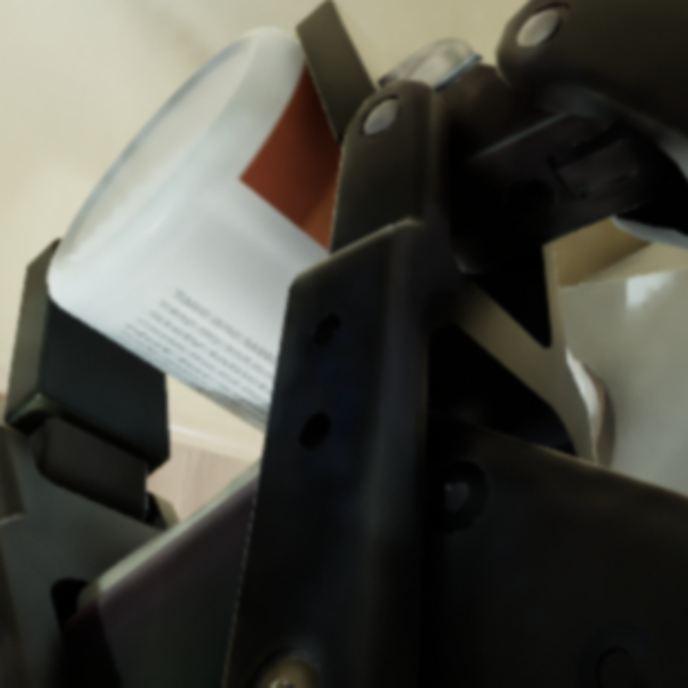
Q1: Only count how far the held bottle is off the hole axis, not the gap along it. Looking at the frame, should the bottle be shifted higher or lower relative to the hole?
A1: Lower

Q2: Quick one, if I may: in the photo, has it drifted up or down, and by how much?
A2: Up, 1 mm

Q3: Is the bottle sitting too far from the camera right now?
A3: No

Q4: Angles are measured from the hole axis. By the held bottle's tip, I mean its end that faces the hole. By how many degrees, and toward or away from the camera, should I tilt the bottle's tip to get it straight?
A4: 3 degrees, toward the camera.

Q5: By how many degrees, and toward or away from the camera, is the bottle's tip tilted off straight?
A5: 3 degrees, away from the camera.

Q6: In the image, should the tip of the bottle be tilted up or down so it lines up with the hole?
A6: up

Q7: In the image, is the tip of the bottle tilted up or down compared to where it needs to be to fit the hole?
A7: down
